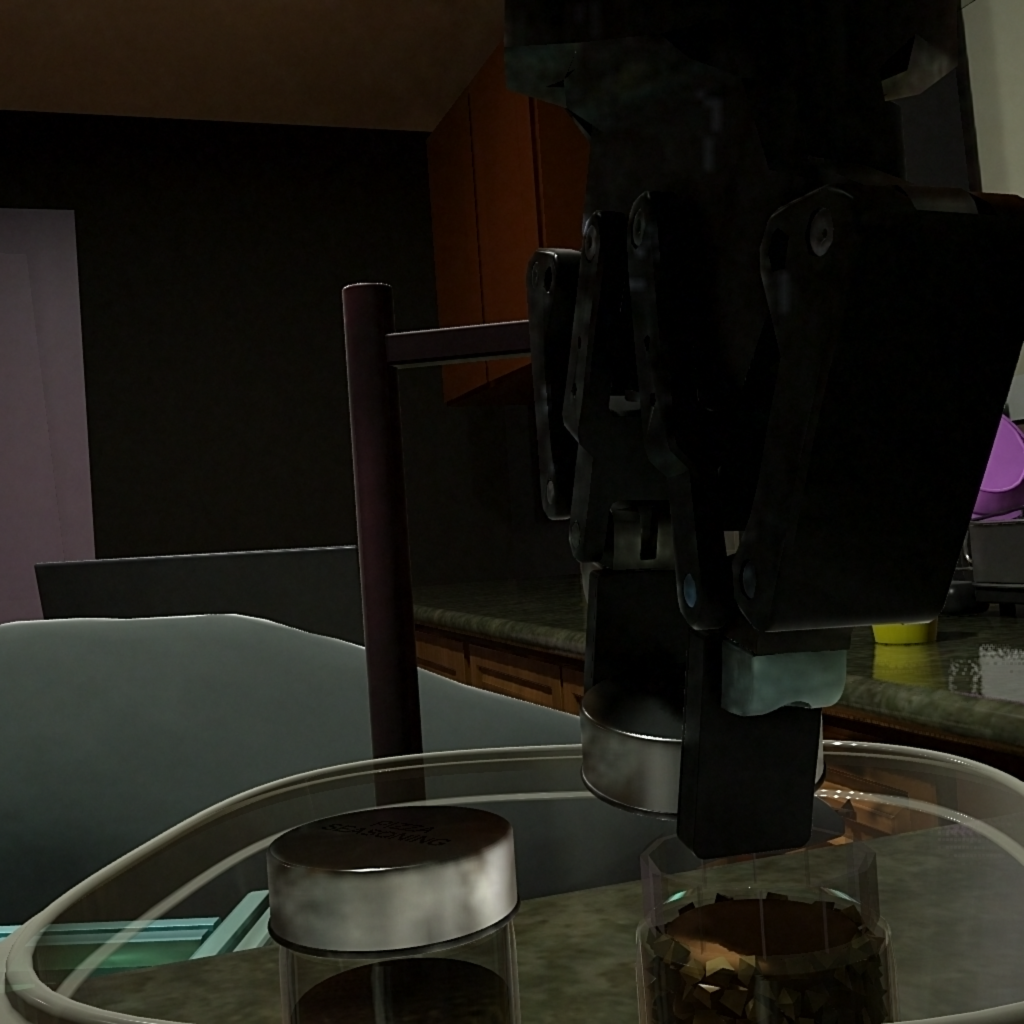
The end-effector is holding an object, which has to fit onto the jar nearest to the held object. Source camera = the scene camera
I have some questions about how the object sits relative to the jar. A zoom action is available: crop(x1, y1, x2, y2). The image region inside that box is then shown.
crop(450, 464, 1010, 1024)
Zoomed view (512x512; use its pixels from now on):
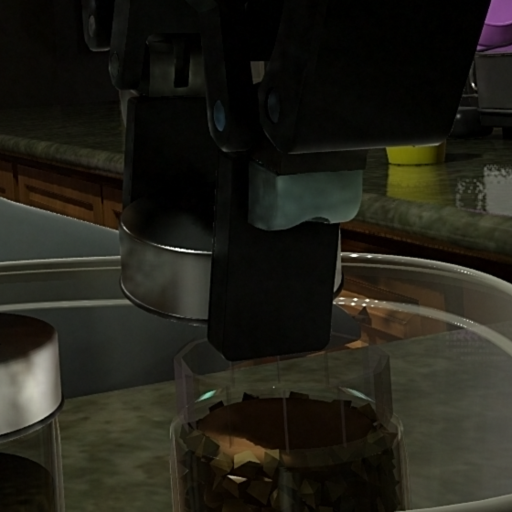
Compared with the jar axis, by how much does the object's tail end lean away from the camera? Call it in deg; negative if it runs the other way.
-11
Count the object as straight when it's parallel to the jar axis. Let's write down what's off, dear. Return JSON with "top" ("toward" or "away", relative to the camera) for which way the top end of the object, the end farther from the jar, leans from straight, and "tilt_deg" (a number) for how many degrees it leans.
{"top": "toward", "tilt_deg": 11}
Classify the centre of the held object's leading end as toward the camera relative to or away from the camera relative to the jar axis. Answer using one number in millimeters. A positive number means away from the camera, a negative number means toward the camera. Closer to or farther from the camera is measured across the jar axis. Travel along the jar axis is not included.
23
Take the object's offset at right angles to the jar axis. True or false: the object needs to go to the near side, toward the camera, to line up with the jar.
True
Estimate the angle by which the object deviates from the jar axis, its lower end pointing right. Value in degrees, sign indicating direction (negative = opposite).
-1
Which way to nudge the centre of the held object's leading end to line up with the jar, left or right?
right
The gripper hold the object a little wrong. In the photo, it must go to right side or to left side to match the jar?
Right side
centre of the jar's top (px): (279, 355)
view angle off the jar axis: 74 degrees
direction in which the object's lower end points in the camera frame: [0.08, 0.98, 0.18]
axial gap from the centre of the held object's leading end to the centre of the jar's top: 9 mm
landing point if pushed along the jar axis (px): (233, 323)
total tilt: 11 degrees
